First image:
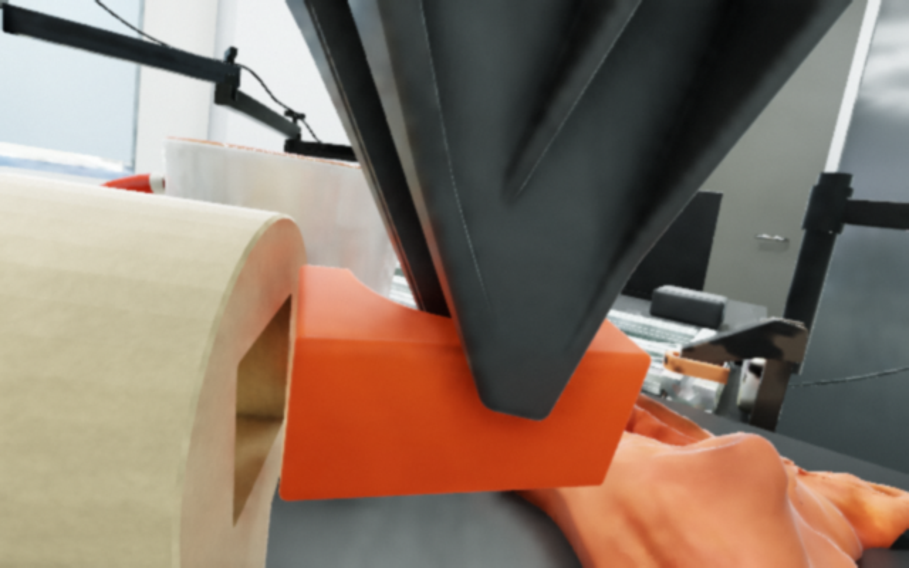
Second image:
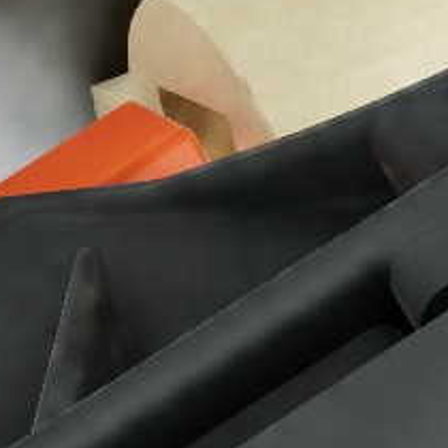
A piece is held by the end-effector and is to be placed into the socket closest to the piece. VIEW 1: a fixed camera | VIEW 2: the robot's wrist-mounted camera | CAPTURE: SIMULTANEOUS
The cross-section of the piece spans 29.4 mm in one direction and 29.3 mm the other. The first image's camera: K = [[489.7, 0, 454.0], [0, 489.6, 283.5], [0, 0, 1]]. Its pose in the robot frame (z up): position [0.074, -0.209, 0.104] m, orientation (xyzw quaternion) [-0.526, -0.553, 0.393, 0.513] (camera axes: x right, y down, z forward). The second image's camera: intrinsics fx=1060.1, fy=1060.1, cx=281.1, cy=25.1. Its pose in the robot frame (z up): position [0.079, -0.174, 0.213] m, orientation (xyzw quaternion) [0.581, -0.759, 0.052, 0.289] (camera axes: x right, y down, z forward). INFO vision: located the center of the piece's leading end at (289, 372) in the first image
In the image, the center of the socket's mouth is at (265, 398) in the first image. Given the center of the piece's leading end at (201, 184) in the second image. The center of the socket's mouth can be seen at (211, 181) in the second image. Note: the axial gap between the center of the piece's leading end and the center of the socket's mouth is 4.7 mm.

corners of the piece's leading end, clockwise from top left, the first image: (299, 262), (294, 339), (277, 505), (285, 393)
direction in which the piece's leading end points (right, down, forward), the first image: [-0.94, -0.09, -0.32]
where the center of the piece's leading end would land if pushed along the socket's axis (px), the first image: (261, 369)
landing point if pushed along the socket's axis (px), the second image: (226, 173)

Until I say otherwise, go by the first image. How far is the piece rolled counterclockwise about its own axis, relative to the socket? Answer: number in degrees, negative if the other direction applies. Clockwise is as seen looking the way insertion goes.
2

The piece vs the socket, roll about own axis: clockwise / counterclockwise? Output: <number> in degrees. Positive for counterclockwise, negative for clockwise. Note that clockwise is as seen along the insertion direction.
2

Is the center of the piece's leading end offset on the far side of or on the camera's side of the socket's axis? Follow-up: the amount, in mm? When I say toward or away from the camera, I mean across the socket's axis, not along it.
7.4 mm to the camera's side

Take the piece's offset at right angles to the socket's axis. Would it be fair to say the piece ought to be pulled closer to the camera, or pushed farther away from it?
pushed
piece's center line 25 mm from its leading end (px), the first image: (429, 376)
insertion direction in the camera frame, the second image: [0.85, -0.32, 0.41]

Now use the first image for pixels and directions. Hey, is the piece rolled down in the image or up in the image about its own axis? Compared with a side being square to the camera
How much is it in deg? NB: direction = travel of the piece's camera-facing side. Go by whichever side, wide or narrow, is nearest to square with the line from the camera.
33° down
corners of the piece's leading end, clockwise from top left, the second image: (131, 96), (191, 126), (278, 283), (209, 232)
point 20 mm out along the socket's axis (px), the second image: (104, 227)
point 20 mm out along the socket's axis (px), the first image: (375, 410)

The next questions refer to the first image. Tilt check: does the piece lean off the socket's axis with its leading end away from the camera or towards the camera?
towards

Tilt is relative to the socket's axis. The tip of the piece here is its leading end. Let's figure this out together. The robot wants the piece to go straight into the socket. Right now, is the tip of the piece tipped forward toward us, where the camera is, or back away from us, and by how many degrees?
Forward toward us, 12 degrees.

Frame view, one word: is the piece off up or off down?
up

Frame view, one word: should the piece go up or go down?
down
